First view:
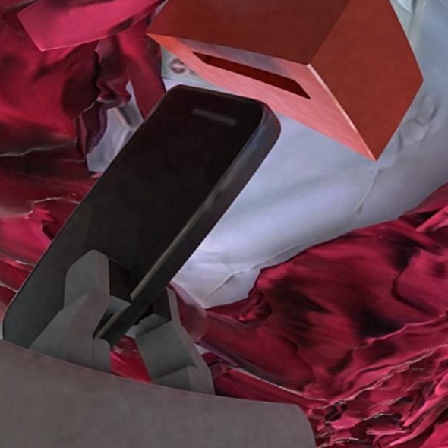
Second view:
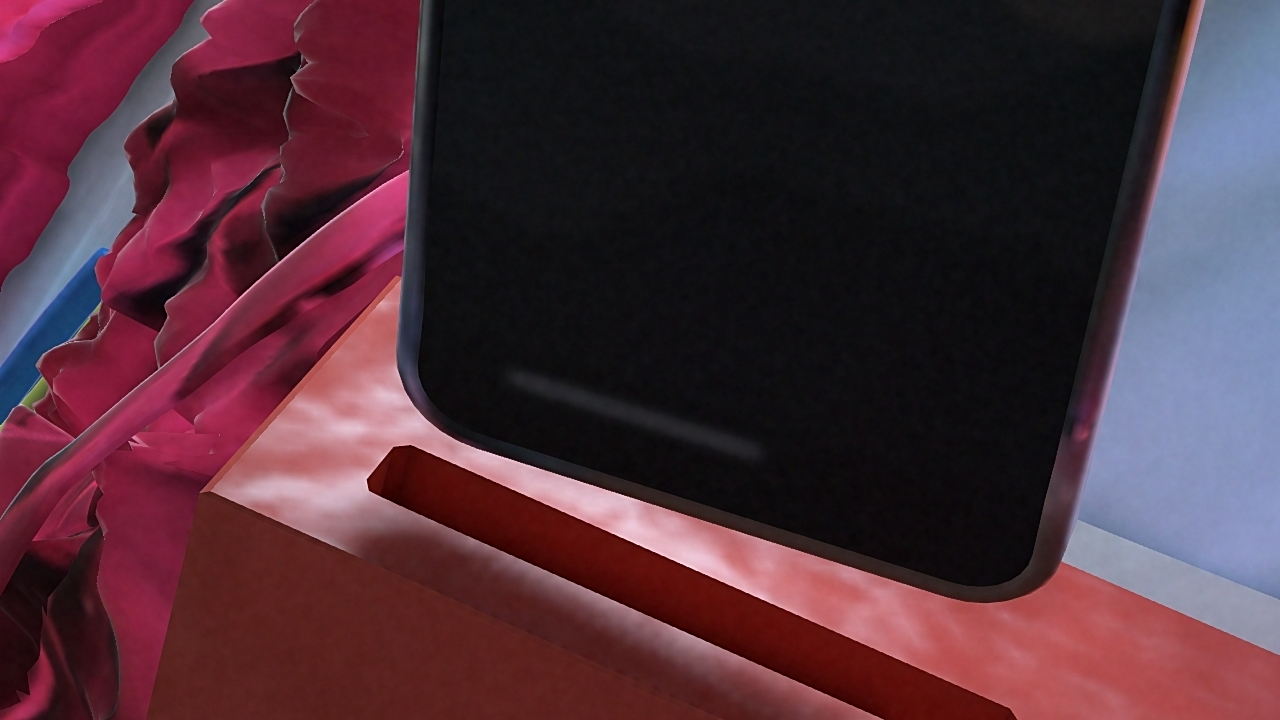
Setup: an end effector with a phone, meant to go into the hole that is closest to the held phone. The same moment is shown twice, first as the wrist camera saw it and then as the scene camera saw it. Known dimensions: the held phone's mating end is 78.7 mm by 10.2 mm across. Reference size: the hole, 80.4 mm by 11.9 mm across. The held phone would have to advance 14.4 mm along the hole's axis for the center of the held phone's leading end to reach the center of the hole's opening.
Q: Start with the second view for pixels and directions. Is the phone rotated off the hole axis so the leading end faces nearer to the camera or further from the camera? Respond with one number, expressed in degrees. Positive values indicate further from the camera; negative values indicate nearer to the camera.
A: 5
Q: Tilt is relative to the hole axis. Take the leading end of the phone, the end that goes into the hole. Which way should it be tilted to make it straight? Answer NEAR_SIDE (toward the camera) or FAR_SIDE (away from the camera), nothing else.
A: NEAR_SIDE
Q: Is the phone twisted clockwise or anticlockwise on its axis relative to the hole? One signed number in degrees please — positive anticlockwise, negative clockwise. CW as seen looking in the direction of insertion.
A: 1
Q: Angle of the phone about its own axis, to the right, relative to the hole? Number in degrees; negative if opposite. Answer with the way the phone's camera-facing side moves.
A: 1
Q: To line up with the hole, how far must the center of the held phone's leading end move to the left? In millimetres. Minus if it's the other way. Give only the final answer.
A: -0.2
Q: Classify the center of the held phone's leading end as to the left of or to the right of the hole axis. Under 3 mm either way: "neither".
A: neither
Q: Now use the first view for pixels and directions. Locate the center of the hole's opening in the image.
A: (240, 69)
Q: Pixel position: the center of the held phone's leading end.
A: (221, 95)
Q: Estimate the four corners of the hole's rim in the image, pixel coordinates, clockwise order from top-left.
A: (189, 50), (296, 80), (313, 101), (205, 63)
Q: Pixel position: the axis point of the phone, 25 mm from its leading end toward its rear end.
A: (186, 141)
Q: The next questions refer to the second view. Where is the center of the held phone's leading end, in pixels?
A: (721, 504)
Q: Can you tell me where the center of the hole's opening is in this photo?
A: (690, 600)
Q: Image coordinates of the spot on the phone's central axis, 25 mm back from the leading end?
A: (750, 329)
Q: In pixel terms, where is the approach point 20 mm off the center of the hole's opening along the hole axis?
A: (737, 465)
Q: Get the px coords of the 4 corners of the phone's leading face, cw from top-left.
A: (463, 394), (1017, 566), (996, 619), (431, 442)
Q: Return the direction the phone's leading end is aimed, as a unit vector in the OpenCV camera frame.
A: [-0.11, 0.79, 0.61]
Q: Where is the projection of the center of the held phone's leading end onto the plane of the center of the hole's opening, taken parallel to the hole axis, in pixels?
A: (688, 600)
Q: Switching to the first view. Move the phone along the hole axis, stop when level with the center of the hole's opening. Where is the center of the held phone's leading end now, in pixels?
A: (240, 69)
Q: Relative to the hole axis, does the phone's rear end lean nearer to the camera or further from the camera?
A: Nearer
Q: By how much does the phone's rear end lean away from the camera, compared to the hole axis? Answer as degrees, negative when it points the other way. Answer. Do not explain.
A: -9
